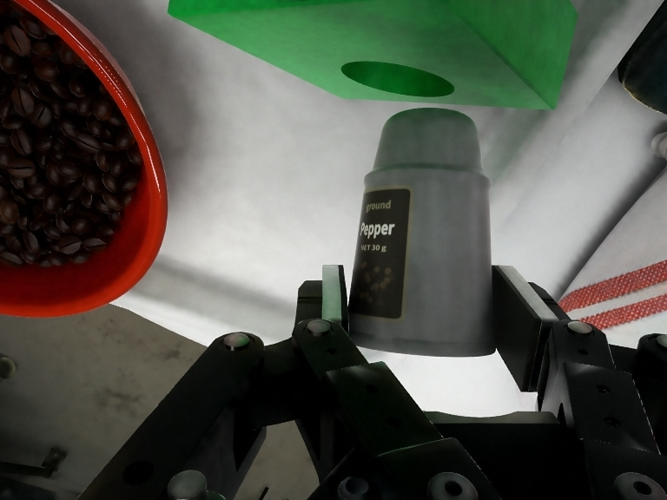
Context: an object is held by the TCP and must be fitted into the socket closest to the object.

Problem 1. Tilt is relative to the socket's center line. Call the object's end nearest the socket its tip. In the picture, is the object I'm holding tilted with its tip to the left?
Yes
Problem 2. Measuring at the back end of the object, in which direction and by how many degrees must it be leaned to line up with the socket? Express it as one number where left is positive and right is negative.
+9°
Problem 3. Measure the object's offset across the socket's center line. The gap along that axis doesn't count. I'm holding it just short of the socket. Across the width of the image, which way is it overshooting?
To the right.
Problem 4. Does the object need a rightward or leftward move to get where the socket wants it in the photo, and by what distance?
Leftward, 12 mm
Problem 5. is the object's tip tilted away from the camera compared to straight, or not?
yes
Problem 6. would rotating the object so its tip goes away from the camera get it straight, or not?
no
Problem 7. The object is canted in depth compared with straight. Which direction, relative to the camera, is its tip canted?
Away from the camera
